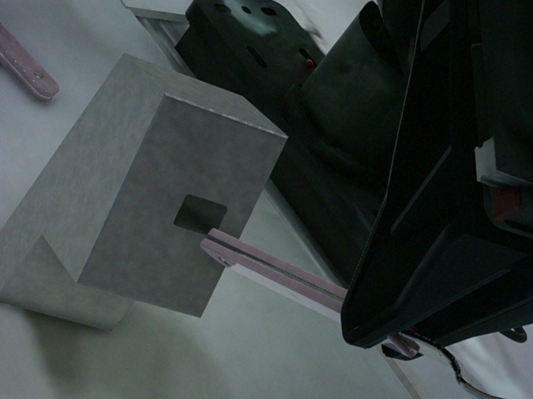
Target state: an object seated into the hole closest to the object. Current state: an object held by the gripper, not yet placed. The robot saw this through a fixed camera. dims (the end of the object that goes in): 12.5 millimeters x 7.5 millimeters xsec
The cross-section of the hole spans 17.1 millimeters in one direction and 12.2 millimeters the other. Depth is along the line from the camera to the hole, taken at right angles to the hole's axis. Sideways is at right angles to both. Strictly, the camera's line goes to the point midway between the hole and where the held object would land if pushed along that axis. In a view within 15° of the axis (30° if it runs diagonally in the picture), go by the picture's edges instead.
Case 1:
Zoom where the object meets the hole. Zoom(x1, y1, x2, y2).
zoom(90, 120, 290, 320)
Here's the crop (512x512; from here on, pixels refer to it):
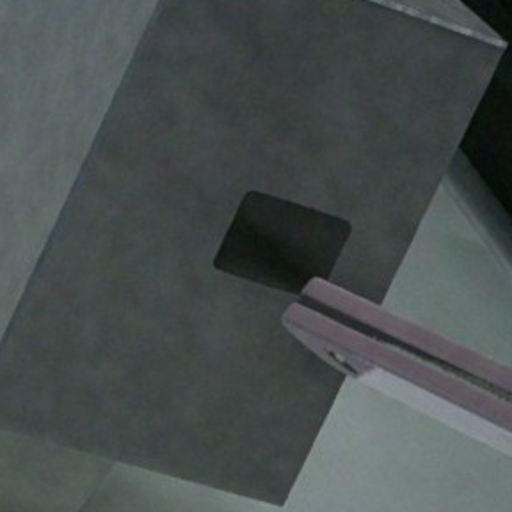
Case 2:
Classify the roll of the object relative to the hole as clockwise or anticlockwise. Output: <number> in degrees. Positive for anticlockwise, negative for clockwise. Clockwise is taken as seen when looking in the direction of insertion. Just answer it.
-21.3
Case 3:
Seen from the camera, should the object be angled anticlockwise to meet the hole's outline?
Yes
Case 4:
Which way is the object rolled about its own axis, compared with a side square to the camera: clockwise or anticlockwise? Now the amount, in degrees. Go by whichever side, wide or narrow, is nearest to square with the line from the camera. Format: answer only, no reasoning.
Clockwise, 13.5 degrees
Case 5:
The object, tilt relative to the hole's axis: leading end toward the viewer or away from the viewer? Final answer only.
Away
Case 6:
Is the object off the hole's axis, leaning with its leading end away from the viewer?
Yes
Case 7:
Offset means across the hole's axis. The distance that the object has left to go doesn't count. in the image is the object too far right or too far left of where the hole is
too far left
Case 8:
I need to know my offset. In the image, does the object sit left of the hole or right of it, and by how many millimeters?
Left of it, 3.3 mm
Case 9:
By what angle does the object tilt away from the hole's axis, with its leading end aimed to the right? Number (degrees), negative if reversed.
-11.0
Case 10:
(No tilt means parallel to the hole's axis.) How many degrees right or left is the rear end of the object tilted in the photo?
11.0° right.
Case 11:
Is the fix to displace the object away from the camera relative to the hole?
No
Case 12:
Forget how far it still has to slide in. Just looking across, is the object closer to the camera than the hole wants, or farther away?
farther away
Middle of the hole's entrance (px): [282, 245]
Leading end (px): [315, 317]
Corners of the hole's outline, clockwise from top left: [247, 187], [355, 222], [317, 301], [209, 268]
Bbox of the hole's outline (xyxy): [209, 187, 355, 301]
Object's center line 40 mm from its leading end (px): [464, 390]
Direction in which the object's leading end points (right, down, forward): [-0.48, -0.20, 0.85]
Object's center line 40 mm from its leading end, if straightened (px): [436, 453]
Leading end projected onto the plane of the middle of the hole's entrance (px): [270, 268]
